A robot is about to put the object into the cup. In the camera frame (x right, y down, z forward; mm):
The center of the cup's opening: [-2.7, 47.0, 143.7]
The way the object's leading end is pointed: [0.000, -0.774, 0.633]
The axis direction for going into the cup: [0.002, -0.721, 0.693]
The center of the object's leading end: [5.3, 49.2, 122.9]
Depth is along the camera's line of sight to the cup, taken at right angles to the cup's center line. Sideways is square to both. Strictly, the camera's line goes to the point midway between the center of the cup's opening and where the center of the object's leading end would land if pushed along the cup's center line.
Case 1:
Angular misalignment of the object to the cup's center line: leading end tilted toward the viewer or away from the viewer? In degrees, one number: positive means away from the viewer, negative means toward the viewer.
-5
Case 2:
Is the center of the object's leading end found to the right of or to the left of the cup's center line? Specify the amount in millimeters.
right, 8.1 mm
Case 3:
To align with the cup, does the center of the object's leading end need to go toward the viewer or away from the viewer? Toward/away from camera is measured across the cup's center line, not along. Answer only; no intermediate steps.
away
